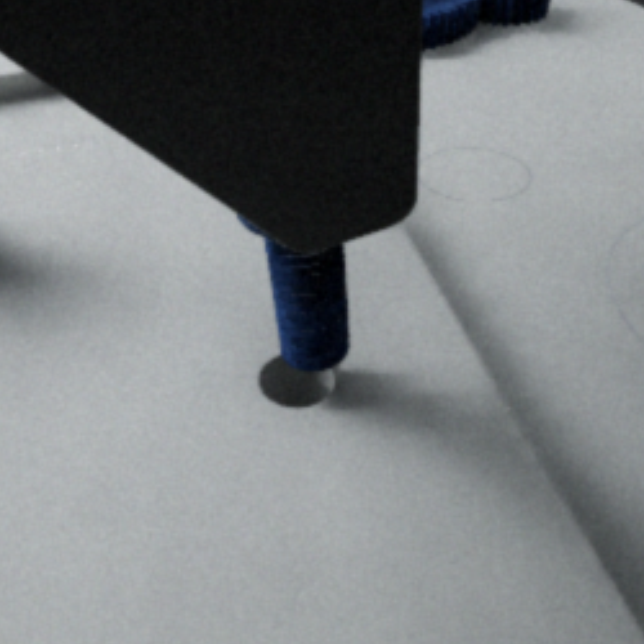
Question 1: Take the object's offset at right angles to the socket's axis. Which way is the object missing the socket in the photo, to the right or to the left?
It's missing it to the right.
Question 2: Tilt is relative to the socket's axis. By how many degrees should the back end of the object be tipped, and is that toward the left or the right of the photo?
4°, toward the right.
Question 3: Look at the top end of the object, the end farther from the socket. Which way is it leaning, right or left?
Left
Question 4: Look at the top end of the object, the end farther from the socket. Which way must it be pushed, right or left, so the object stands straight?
Right
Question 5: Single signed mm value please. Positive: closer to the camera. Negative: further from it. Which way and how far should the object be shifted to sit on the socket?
1.0
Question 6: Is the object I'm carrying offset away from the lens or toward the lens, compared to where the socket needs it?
It's offset away from the lens.
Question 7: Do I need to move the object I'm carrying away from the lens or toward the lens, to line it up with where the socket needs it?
I need to move it toward the lens.
